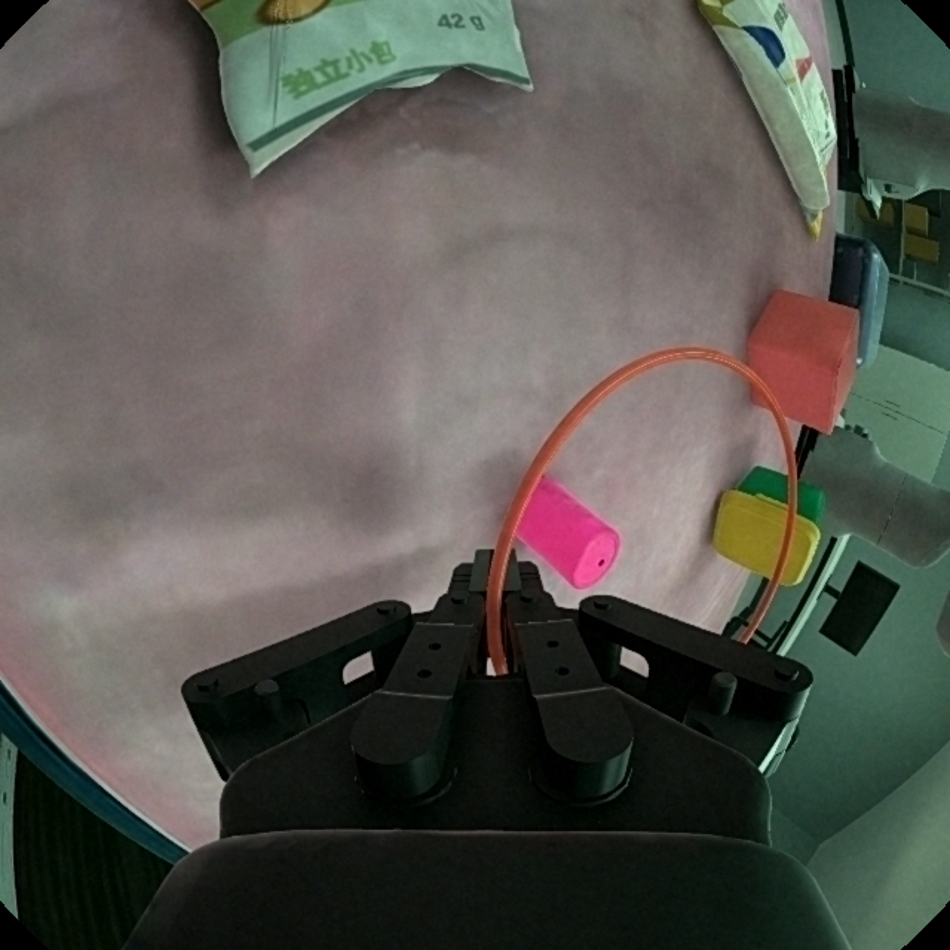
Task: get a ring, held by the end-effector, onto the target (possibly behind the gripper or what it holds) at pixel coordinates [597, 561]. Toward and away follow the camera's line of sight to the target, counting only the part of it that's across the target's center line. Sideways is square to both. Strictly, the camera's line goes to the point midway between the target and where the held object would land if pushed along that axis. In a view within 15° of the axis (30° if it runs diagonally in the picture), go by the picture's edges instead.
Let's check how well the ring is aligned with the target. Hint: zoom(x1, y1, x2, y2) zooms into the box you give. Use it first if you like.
zoom(350, 230, 860, 740)
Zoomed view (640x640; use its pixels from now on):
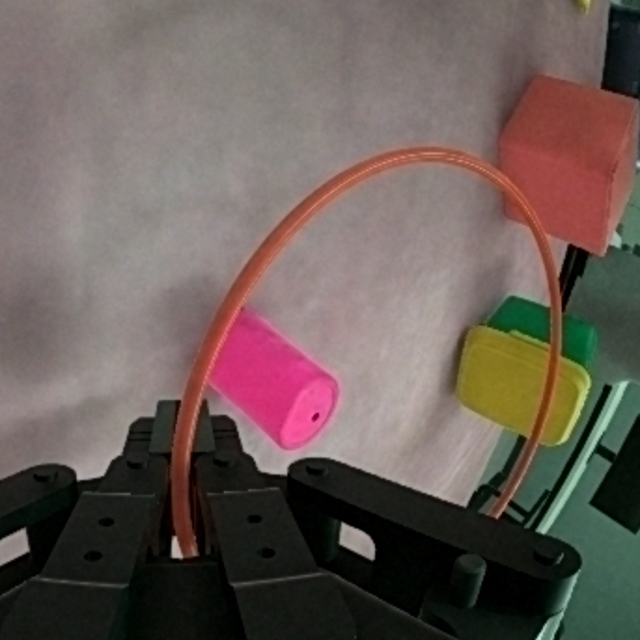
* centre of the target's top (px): (310, 415)
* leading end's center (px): (416, 420)
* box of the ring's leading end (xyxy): [169, 147, 554, 633]
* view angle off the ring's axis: 52°
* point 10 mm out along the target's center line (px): (333, 431)
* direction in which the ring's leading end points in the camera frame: [-0.33, -0.20, 0.92]
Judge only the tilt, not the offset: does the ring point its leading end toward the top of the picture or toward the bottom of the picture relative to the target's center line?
down
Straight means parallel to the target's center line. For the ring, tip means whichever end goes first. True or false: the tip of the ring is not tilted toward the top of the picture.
True
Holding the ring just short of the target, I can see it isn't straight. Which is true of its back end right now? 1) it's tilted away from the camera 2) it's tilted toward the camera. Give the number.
2
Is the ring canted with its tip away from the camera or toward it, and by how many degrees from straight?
Tip away from the camera, 19°
